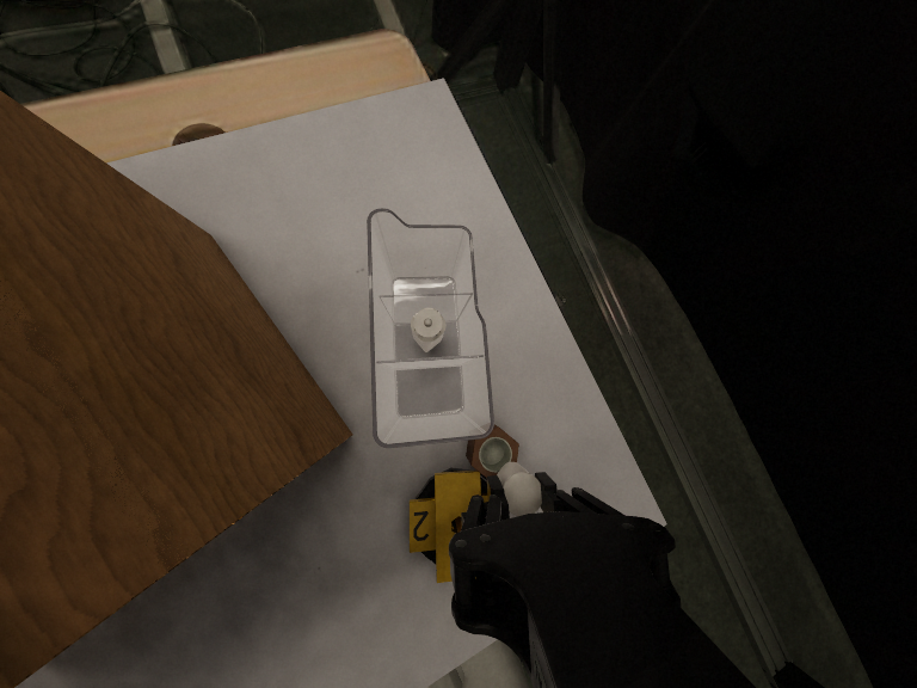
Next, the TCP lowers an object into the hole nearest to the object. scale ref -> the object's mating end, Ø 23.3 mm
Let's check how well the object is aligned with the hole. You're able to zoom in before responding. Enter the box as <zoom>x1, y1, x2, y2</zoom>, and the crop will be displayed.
<zoom>440, 420, 560, 540</zoom>
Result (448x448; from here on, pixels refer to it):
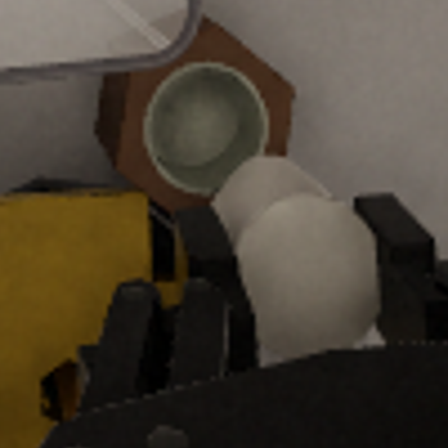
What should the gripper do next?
Tilt the object's tail end 5° right, pivoting on its leading end. Shift the object 7.5 mm left and 12.6 mm toward the top of the picture. Then slide it straight in.
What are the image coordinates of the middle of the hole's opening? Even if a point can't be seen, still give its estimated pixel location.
(206, 127)
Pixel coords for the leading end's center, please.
(270, 220)
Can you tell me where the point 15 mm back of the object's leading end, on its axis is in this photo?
(290, 251)
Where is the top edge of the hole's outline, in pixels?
(205, 67)
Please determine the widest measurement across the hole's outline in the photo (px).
122 px
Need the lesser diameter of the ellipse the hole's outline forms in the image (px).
112 px
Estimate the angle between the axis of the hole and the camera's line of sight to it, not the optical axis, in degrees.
20°
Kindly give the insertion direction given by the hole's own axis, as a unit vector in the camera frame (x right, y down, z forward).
[-0.12, 0.14, 0.98]
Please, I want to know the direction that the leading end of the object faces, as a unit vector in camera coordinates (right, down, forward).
[-0.04, 0.14, 0.99]
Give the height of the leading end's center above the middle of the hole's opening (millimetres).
17.3 mm
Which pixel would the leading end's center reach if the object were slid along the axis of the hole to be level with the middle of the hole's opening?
(243, 190)
